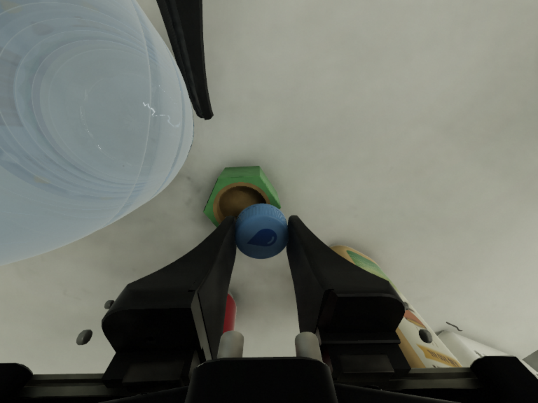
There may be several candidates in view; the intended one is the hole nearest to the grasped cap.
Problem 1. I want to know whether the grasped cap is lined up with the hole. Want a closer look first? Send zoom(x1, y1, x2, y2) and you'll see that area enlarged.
zoom(170, 130, 340, 300)
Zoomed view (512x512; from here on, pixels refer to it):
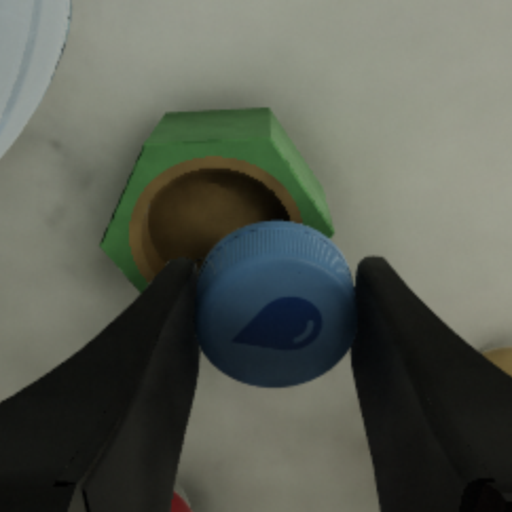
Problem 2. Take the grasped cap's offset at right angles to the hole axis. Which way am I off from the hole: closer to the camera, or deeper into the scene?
Deeper into the scene.
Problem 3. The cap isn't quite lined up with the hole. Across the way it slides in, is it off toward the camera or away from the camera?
away
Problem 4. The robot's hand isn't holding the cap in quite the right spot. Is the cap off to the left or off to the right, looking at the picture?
It's off to the right.
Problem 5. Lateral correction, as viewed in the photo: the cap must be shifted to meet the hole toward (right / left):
Left
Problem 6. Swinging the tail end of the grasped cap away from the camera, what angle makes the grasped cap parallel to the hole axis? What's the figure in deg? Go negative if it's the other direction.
-3
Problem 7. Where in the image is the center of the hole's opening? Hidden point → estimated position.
(217, 239)
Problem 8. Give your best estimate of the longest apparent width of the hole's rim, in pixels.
152 px
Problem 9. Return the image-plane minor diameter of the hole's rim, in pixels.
135 px
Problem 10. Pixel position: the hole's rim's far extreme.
(215, 304)
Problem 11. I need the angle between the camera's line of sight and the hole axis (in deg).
25 deg
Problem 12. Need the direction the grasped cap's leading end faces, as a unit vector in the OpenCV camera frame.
[-0.06, -0.43, 0.90]
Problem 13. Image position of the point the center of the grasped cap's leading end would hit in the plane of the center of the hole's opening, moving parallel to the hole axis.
(274, 268)
